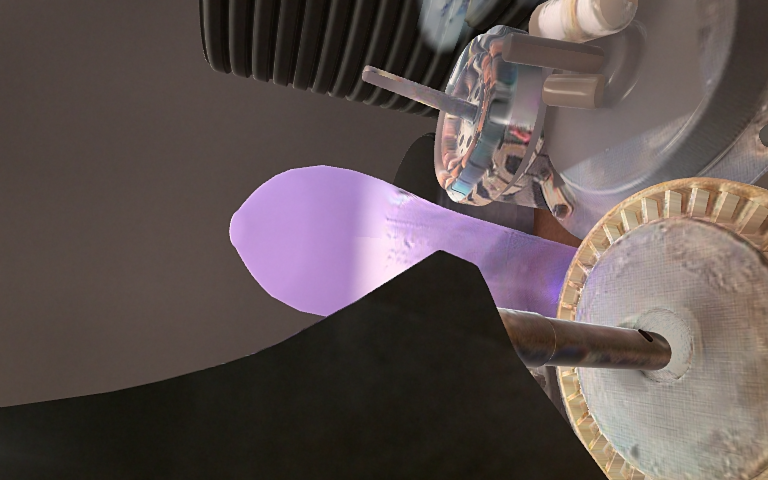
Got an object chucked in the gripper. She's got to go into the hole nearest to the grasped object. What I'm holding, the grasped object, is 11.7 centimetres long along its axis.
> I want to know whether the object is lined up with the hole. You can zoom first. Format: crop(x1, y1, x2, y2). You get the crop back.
crop(480, 230, 730, 480)
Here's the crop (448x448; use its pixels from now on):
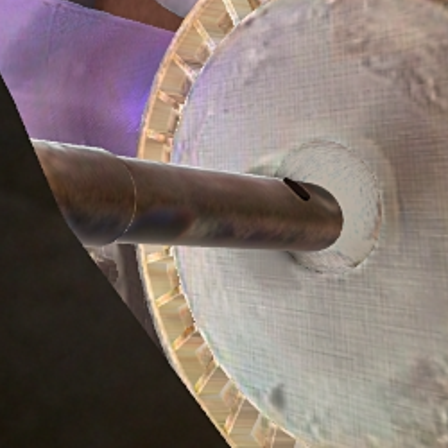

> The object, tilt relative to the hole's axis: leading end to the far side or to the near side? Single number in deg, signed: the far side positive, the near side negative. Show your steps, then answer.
If it were straight, the object would be seen about 44° from end-on
It's seen about 25° from end-on
Its rear end leans 44 - 25 = 19° to the near side, so its leading end points to the far side
Final answer: 19

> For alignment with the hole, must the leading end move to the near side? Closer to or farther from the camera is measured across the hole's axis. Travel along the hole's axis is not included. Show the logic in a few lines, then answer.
Leading end at (307, 216), hole at (321, 205)
Gap along the axis ≈ 5.5 mm
Pushed straight in, it lands at (328, 218)
Its miss has a component of 6.8 px to the near side
Scale that way ≈ 4.14 px/mm
Offset = 6.8 / 4.14 = 1.6 mm
Final answer: No

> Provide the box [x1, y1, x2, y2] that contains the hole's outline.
[270, 140, 381, 274]

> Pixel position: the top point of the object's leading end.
(307, 182)

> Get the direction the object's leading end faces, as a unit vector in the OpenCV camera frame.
[0.82, 0.18, 0.55]

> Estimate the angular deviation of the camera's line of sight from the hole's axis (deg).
43°

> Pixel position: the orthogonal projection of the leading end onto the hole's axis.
(300, 203)
